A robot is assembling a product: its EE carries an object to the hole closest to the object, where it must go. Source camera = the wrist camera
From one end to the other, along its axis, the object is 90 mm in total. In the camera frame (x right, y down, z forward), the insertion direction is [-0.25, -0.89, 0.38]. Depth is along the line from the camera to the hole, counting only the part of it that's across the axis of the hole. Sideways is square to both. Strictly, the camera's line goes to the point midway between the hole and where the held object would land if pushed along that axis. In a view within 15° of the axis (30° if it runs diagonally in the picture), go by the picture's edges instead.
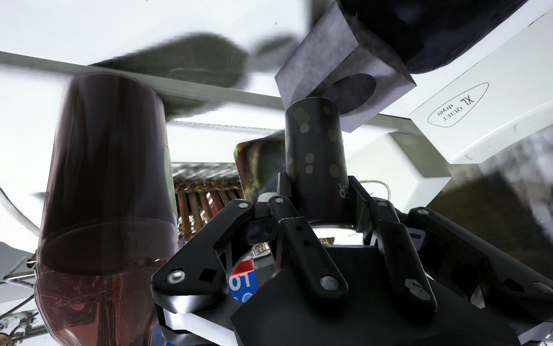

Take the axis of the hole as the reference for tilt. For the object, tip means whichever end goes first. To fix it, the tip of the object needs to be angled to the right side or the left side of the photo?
It needs to be angled to the left side.

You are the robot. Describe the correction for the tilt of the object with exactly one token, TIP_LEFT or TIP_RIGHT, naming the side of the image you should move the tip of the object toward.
TIP_LEFT

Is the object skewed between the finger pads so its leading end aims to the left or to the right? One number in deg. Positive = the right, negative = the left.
-4

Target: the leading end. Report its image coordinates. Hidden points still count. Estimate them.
(311, 112)

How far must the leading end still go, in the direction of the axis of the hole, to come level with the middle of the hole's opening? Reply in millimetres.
5.7 mm

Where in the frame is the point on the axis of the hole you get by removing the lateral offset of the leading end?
(349, 102)

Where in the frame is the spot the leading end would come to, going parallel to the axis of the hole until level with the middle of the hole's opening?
(308, 106)

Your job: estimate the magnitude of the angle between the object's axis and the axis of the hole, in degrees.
12
